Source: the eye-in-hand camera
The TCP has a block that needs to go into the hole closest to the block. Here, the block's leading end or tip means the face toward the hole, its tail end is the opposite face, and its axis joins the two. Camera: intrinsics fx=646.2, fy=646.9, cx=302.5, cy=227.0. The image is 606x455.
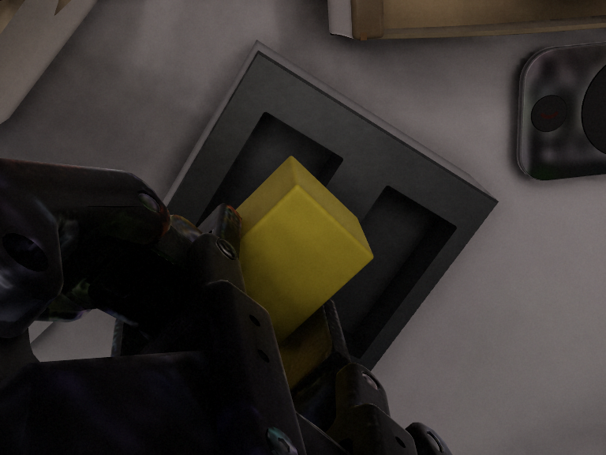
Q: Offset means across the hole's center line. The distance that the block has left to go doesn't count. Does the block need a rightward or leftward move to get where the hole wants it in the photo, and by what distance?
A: Rightward, 0.7 mm
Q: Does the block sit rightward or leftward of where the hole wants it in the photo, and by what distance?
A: Leftward, 0.7 mm
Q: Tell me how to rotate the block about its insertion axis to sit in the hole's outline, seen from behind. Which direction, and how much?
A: Counterclockwise, 13.0 degrees
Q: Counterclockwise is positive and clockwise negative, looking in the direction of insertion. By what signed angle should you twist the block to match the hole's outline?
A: +13.0°
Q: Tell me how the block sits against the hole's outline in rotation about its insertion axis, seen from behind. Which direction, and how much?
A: Clockwise, 13.0 degrees
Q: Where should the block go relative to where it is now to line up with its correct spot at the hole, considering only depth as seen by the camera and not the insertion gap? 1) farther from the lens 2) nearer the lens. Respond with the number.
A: 2
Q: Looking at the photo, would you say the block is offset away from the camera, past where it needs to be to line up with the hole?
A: Yes
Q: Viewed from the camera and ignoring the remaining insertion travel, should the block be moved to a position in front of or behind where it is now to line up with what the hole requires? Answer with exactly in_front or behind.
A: in_front
